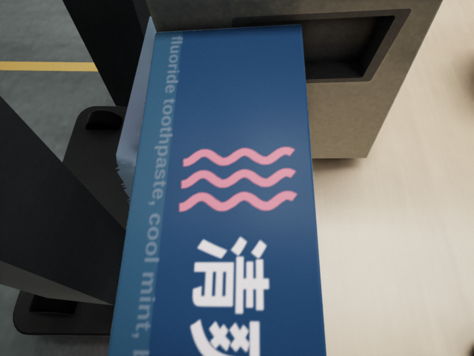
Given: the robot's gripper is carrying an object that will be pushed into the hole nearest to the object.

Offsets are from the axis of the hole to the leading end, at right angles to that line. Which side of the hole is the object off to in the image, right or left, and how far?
Left, 32 mm
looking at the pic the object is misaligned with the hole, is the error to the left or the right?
to the left
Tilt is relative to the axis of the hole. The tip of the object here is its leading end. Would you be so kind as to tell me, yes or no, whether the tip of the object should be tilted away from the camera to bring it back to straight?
Yes
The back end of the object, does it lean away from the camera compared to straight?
Yes
